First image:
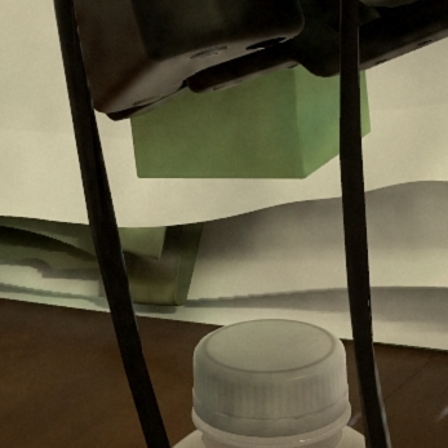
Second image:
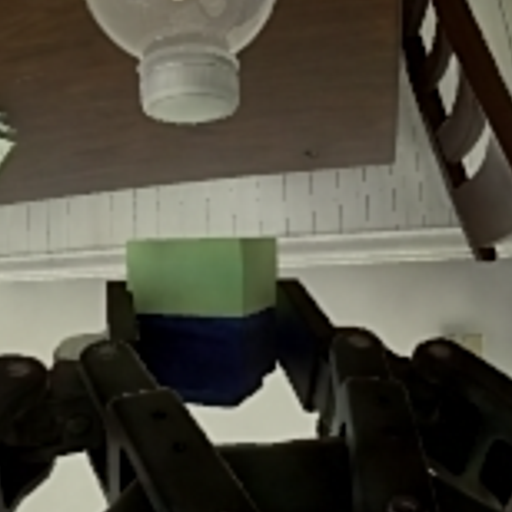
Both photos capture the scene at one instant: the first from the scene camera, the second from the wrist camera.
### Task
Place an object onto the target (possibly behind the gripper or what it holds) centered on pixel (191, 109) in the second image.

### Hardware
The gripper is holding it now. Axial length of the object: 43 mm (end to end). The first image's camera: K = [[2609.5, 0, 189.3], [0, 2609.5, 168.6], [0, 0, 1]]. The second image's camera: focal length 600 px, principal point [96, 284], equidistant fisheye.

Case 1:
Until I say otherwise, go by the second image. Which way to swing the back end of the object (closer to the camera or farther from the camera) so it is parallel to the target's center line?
closer
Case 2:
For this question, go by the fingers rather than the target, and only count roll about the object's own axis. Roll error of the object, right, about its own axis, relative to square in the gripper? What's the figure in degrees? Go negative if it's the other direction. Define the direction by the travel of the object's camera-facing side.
-33
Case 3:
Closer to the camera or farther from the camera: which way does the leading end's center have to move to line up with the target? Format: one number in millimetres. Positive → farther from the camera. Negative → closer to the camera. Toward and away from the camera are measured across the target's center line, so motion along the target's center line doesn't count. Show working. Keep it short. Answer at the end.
The second image: leading end at [205, 238], target at [191, 109]
The first image: leading end at [255, 155], target at [269, 345]
Let g be the gap along the axis, d the offset away from the second image's camera, and s the offset to the right in the second image
s ≈ 2.1 mm
In the second image it looks 35.1 mm out along the axis: 0.94 g + 0.34 d = 35.1
In the first image it looks -1.3 mm across the axis (right is positive): -0.69 d - 0.72 s = -1.3
Solving: g = 37.5 mm, d = -0.3 mm
So: 0.3
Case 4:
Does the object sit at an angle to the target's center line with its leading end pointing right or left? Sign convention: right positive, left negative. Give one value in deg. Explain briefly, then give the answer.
Leading end at [205, 238]
30 mm back along its center line: [206, 347]
If it were straight, that would be at [208, 348]
The difference has a component of 1.8 px left
At about 3.66 px/mm, that's 1.8 / 3.66 = 0.5 mm
Its back end leans asin(0.5 / 30) = 1° that way, so its leading end points right
So: 1
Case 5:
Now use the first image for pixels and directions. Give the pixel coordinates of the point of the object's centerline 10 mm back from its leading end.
[250, 100]
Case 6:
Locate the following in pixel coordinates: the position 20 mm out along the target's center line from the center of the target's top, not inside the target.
[266, 243]
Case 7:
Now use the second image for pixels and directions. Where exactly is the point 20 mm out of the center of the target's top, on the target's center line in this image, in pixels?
[194, 176]
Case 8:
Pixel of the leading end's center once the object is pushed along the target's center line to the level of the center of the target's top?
[198, 108]
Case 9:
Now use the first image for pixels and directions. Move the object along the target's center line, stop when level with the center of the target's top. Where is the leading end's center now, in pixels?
[261, 349]
